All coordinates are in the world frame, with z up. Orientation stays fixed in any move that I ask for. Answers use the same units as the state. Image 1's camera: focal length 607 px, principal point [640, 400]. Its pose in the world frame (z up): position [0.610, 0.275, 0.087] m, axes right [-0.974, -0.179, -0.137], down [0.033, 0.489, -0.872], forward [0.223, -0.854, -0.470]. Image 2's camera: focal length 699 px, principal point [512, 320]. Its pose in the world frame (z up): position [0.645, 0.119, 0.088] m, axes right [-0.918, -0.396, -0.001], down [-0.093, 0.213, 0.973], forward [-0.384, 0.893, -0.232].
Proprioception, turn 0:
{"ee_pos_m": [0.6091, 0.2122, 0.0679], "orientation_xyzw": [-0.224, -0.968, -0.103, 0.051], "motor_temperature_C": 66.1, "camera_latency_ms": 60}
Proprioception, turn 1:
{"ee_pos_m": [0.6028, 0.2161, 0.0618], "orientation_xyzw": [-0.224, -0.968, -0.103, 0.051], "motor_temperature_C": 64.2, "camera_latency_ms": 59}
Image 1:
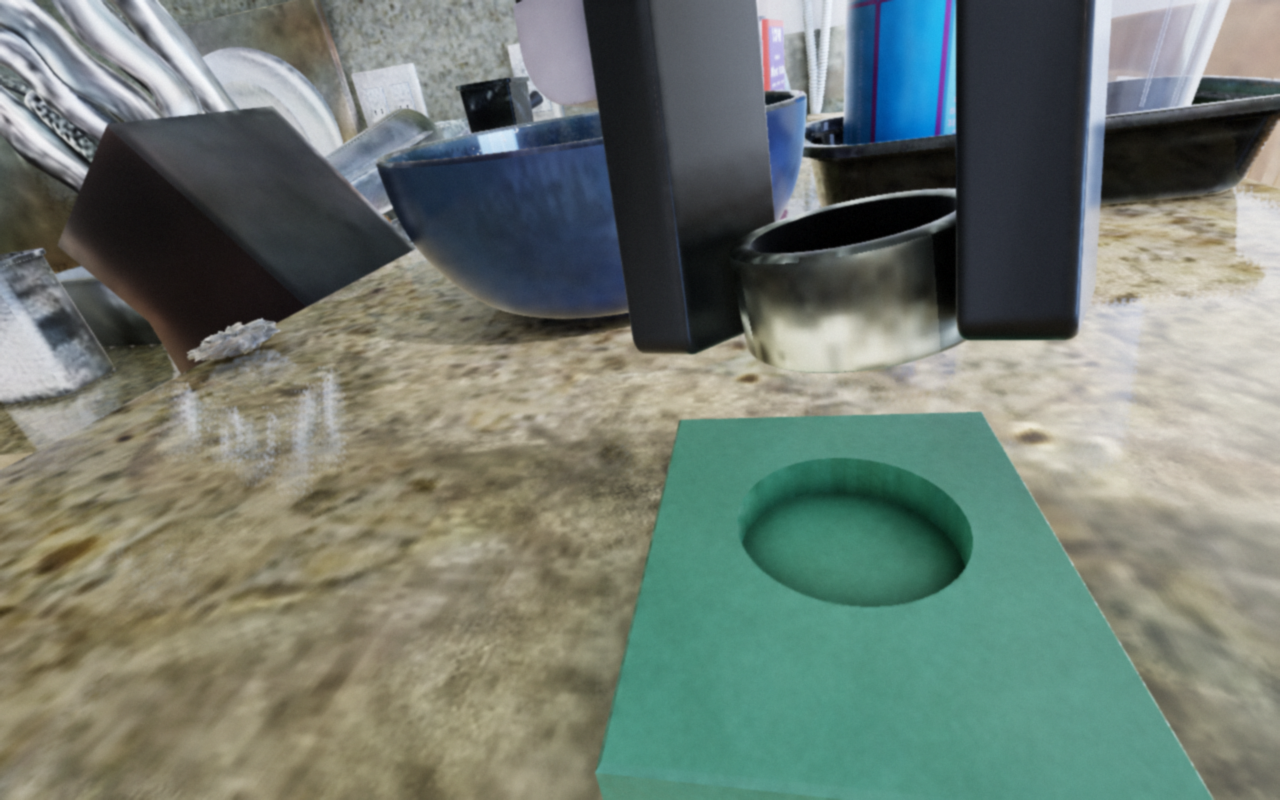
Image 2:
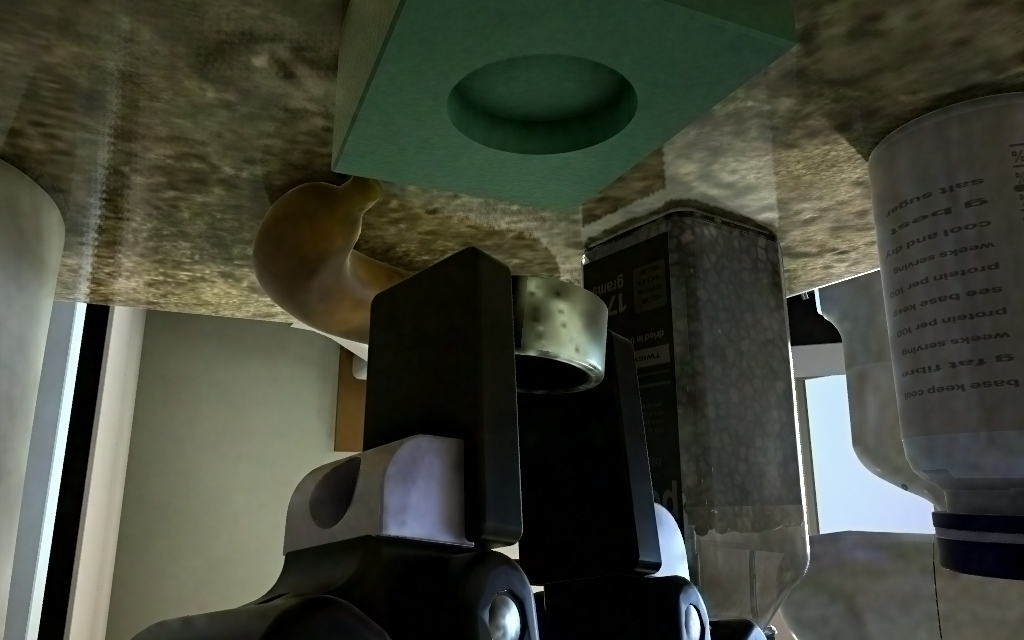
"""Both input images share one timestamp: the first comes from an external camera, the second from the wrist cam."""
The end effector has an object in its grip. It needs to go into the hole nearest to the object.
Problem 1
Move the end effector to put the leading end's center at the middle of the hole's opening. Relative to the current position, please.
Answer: [0.0001, -0.0049, -0.0305]
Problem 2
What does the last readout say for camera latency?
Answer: 59 ms
